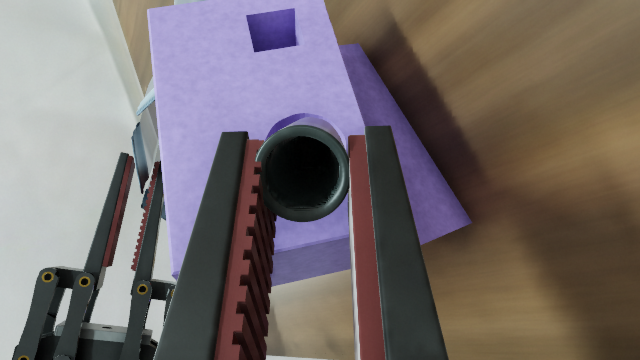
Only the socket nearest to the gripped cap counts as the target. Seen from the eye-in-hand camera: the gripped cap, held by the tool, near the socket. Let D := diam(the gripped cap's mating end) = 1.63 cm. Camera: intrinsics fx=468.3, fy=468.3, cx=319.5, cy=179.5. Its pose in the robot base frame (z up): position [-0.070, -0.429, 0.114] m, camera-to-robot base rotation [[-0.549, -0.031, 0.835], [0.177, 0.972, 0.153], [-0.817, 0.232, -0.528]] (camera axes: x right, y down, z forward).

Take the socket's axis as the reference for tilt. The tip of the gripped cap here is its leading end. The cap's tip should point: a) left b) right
a
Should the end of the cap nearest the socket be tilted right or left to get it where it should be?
left
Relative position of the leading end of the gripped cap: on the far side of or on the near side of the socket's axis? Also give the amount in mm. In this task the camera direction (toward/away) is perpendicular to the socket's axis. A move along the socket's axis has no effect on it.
5.2 mm to the near side
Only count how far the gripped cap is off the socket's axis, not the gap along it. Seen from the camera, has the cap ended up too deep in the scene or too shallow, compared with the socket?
Too shallow
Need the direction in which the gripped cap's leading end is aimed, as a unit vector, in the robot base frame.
[0.81, -0.03, -0.58]
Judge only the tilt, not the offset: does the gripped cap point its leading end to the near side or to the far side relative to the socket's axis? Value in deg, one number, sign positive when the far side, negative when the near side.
+38
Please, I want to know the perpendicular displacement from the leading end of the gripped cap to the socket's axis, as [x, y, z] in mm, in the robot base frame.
[3.0, -4.4, -1.0]
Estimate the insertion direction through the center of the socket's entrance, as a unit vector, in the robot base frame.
[0.74, 0.58, -0.34]
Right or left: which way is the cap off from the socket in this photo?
It's off to the right.
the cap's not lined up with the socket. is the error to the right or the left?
to the right
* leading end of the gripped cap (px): (311, 147)
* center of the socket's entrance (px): (305, 147)
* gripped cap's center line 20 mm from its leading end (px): (307, 159)
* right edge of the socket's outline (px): (346, 147)
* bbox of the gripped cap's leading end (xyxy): [280, 117, 341, 177]
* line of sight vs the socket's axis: 31 deg
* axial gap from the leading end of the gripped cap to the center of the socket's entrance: 8.4 mm
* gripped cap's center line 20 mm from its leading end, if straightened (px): (311, 98)
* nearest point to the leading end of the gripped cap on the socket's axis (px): (305, 129)
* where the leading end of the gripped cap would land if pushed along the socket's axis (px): (311, 164)
